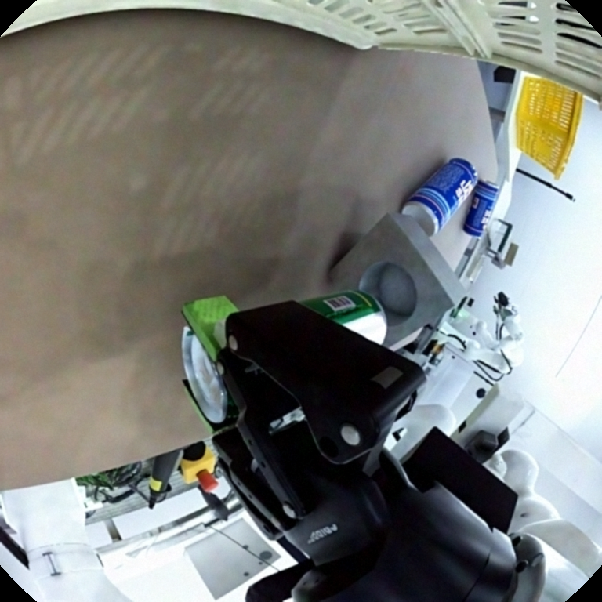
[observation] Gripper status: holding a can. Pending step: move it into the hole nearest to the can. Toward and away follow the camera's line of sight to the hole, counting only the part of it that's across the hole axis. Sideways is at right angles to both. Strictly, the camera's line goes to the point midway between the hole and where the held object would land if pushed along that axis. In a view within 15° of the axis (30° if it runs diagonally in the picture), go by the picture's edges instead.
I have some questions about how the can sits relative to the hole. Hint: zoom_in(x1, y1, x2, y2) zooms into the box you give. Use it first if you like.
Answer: zoom_in(110, 160, 460, 510)
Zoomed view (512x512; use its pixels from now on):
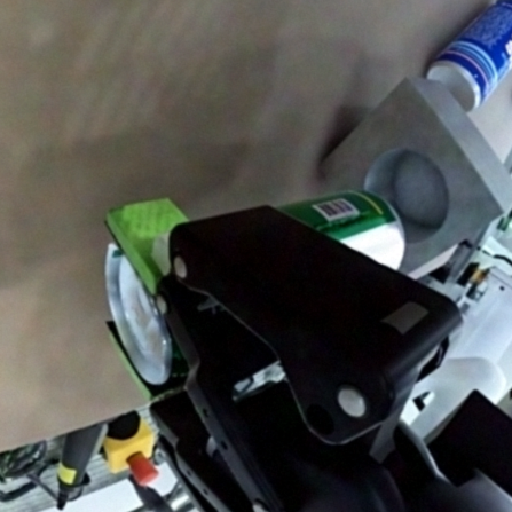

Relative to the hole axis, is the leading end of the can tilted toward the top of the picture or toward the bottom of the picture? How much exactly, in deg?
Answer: Down, 4°

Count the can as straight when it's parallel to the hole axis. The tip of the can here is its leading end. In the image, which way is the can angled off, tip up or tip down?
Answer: Tip down

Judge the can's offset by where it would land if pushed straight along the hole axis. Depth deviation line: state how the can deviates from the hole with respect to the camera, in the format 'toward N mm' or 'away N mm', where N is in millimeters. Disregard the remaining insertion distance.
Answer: away 12.3 mm

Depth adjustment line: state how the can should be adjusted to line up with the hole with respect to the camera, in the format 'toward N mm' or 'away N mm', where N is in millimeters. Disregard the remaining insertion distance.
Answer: toward 12.3 mm

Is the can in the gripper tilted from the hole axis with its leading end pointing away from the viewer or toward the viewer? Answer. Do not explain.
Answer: Toward

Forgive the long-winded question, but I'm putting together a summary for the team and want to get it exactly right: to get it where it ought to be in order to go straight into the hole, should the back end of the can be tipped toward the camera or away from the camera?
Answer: Toward
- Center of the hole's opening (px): [404, 196]
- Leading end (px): [368, 235]
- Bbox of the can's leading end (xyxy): [335, 191, 405, 277]
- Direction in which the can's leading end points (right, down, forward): [0.75, -0.16, 0.64]
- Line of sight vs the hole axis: 30°
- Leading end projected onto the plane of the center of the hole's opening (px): [396, 222]
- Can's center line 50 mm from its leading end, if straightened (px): [307, 264]
